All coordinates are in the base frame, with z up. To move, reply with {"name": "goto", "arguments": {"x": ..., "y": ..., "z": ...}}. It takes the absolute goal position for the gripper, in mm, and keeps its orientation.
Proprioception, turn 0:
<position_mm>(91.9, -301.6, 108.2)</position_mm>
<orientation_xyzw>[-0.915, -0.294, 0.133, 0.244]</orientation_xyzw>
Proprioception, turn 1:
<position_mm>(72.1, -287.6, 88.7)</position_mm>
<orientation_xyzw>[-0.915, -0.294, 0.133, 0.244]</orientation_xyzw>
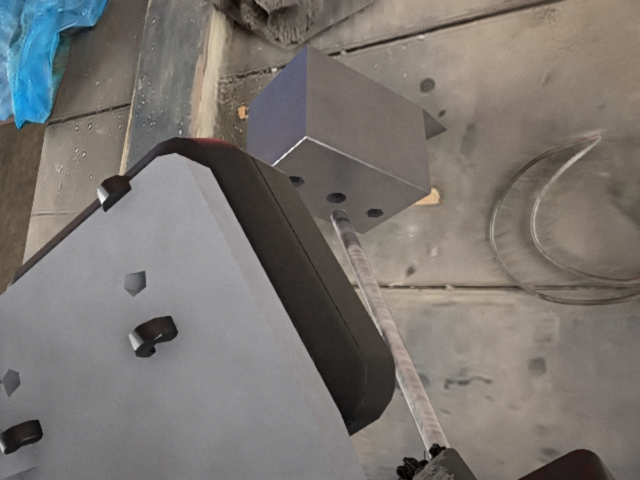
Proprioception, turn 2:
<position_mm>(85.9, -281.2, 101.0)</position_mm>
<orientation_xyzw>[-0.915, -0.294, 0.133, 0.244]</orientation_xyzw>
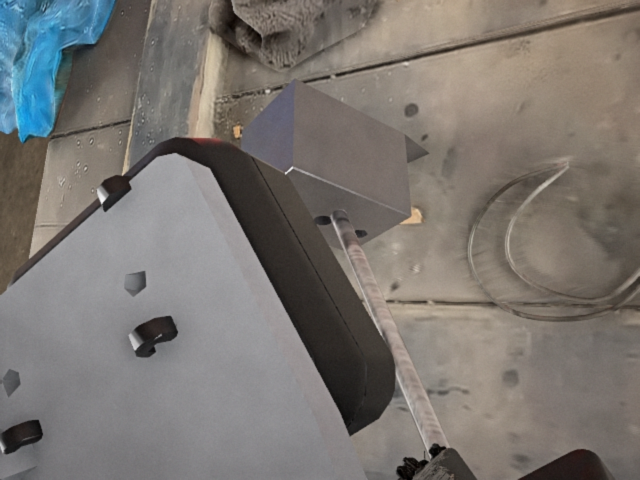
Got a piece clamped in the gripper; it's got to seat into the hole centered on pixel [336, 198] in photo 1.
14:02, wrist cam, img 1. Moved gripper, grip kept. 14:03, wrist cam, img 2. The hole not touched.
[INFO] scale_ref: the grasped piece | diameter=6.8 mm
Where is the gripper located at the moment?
(85.9, -281.2, 101.0)
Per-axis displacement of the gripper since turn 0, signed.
(-6.0, 20.4, -7.2)
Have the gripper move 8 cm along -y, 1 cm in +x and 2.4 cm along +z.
{"name": "goto", "arguments": {"x": 95.9, "y": -361.2, "z": 125.0}}
